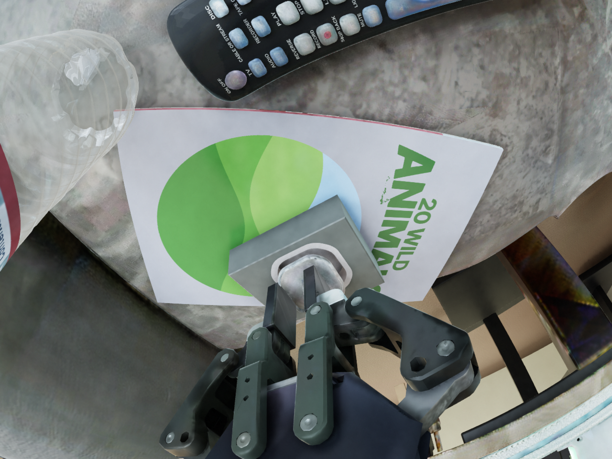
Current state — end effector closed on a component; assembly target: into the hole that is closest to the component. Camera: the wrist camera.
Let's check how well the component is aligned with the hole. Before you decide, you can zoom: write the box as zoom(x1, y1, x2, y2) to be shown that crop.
zoom(260, 210, 390, 340)
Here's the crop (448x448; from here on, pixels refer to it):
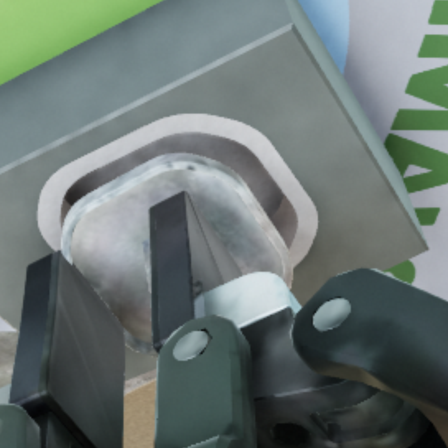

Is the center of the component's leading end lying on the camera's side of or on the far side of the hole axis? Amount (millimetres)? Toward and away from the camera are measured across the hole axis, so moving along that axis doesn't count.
0.5 mm to the camera's side

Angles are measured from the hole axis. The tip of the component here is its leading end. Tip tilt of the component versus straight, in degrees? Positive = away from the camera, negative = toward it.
+14°

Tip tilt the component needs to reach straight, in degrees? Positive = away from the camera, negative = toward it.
-14°
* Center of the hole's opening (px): (181, 224)
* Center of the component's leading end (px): (177, 256)
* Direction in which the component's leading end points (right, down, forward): [-0.08, -0.44, 0.89]
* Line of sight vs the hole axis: 49°
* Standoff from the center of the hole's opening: 7.3 mm
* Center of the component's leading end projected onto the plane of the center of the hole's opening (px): (172, 224)
